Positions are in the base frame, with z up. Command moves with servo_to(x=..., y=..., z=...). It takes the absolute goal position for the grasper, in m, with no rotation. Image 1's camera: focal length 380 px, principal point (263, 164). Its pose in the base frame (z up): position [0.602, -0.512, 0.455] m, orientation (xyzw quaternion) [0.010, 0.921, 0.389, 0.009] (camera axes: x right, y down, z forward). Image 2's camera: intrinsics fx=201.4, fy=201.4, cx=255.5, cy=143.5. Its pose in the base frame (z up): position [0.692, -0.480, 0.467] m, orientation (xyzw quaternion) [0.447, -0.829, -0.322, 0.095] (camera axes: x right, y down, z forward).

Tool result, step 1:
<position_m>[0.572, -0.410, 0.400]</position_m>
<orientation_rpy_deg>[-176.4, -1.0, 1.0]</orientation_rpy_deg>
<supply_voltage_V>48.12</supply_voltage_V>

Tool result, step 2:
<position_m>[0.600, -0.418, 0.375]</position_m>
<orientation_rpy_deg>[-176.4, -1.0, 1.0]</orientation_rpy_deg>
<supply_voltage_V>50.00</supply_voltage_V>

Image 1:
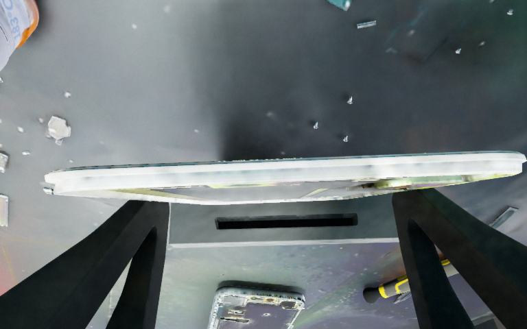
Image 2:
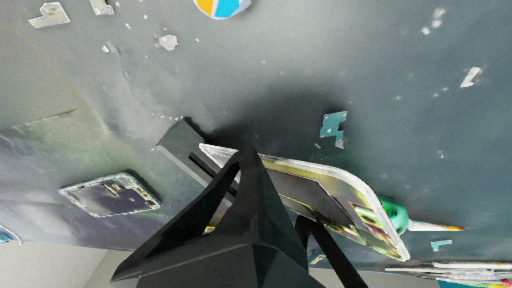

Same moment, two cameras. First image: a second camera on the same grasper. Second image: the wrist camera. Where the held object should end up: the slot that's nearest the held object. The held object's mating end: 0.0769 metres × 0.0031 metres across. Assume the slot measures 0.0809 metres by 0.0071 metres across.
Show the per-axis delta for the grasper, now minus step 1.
[0.028, -0.008, -0.025]
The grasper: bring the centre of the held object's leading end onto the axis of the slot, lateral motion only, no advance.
servo_to(x=0.595, y=-0.413, z=0.386)
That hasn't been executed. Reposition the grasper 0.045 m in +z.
servo_to(x=0.600, y=-0.418, z=0.420)
